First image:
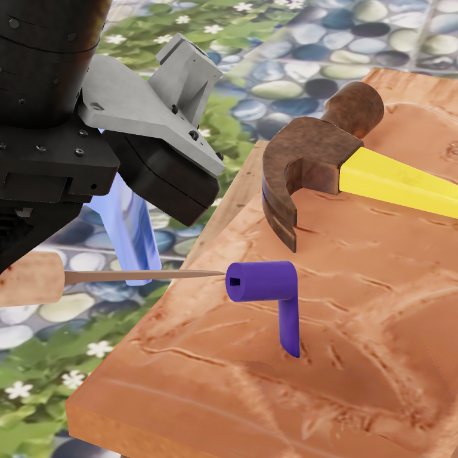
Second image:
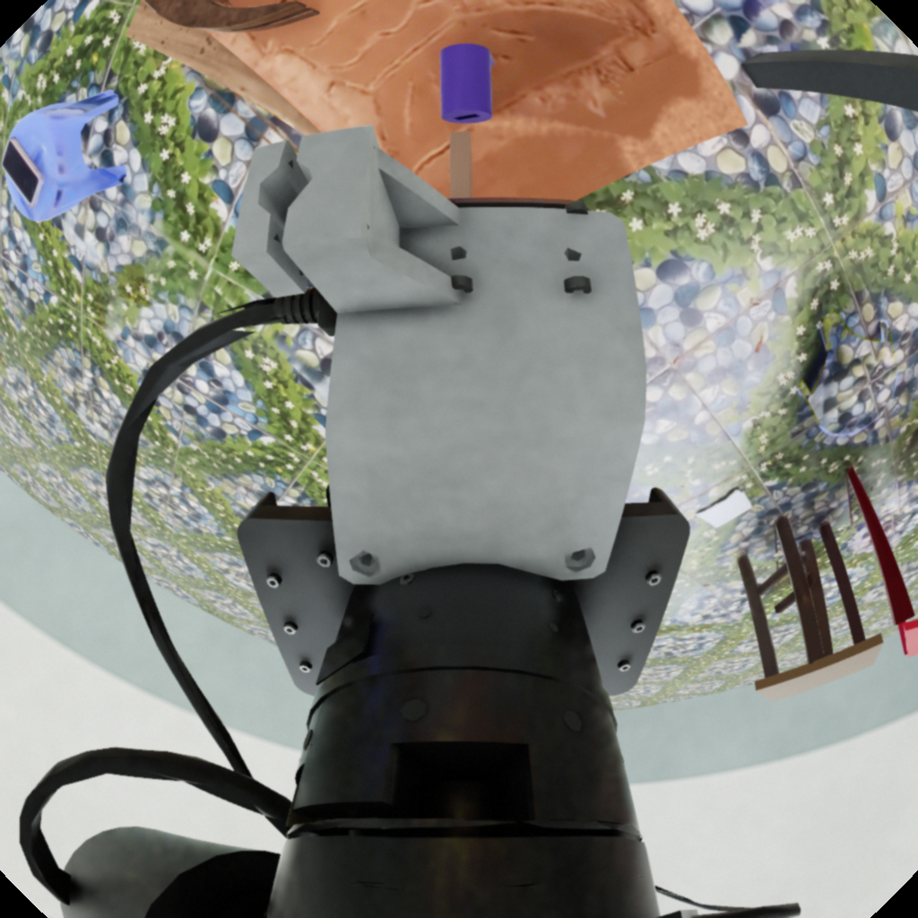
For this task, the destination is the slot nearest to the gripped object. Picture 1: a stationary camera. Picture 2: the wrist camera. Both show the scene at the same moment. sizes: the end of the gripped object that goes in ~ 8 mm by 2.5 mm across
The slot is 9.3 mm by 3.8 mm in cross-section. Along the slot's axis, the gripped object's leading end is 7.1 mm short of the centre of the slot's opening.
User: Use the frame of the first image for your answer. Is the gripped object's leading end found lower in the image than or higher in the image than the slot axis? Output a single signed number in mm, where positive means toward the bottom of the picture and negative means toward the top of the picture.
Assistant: -4.5
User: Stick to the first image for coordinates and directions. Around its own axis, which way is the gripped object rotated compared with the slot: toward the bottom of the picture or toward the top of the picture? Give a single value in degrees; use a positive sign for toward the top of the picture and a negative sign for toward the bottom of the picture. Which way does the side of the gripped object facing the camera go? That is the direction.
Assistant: -4
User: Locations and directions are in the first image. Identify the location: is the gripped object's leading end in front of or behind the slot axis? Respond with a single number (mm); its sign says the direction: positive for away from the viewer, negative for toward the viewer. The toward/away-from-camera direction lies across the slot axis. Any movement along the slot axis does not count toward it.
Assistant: -0.4
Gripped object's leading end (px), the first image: [221, 272]
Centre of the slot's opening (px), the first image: [235, 282]
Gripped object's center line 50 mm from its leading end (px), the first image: [121, 275]
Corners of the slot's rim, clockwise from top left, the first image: [230, 277], [240, 278], [240, 287], [229, 285]
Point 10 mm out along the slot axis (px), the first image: [215, 283]
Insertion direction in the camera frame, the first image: [0.87, -0.02, 0.50]
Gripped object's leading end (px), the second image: [460, 132]
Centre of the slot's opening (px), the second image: [466, 117]
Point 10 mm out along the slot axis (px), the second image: [467, 141]
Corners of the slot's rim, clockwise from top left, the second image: [452, 118], [475, 113], [480, 116], [458, 120]
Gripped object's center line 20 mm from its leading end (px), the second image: [461, 184]
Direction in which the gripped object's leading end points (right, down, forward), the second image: [-0.02, -0.88, -0.48]
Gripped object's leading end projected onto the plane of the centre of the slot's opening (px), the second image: [459, 114]
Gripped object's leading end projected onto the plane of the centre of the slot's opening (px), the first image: [235, 272]
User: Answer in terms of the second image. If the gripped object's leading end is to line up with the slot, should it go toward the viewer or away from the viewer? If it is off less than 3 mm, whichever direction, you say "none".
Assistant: Away
